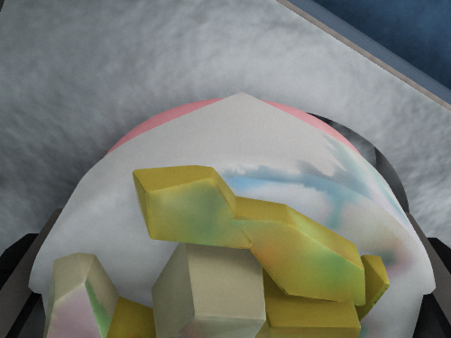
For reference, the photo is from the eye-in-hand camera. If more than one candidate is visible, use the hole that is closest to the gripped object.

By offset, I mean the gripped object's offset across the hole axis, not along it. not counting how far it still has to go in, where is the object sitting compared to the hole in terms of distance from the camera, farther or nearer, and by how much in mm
nearer, 5.5 mm
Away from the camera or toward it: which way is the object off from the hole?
toward
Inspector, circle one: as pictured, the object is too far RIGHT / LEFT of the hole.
Left
